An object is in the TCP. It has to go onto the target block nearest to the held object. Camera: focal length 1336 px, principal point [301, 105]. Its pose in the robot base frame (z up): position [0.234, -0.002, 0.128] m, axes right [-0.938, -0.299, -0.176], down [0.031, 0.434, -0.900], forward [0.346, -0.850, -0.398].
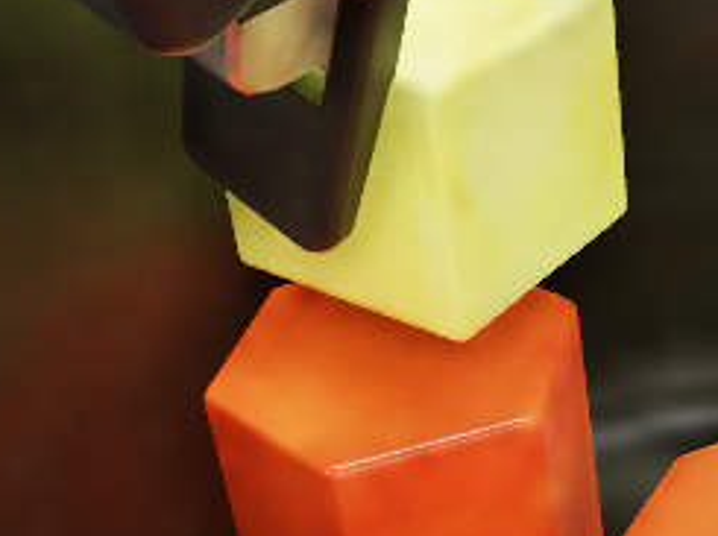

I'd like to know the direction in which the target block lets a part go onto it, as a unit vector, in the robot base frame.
[0.00, 0.00, -1.00]
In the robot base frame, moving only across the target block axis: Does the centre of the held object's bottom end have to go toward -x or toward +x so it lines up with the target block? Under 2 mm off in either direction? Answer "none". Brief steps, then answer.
Move to the right ≈ -6.4 mm, along [-0.95, -0.32, 0.00]
Move further from the camera ≈ -9.2 mm, along [0.32, -0.95, 0.00]
x: -6.4 × -0.95 + -9.2 × 0.32 = 3.1 mm
Answer: +x
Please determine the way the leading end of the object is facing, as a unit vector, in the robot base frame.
[0.02, 0.02, -1.00]
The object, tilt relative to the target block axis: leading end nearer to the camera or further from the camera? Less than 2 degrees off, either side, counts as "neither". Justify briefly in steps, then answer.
Leading end at [431, 240]
20 mm back along its center line: [409, 78]
If it were straight, that would be at [405, 79]
The difference has a component of 0.8 px further from the camera
At about 3.68 px/mm, that's 0.8 / 3.68 = 0.2 mm
Its tail end leans asin(0.2 / 20) = 1° that way, so its leading end points nearer to the camera
Answer: neither
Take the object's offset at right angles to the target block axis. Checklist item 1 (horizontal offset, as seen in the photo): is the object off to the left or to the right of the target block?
Right
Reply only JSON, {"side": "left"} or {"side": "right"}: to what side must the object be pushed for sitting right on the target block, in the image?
{"side": "left"}
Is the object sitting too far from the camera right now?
Yes
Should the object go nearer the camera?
Yes
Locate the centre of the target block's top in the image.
[391, 345]
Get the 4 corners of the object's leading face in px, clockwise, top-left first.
[236, 264], [406, 157], [631, 215], [465, 350]
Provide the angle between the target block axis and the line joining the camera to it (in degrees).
56 degrees
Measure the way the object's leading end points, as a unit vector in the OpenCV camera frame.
[0.15, 0.91, 0.39]
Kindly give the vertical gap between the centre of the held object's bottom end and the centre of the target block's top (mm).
6.8 mm
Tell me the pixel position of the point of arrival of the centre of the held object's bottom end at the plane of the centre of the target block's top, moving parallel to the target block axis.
[439, 291]
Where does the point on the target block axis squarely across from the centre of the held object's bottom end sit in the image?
[381, 292]
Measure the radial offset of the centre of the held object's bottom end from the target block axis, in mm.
11.2 mm
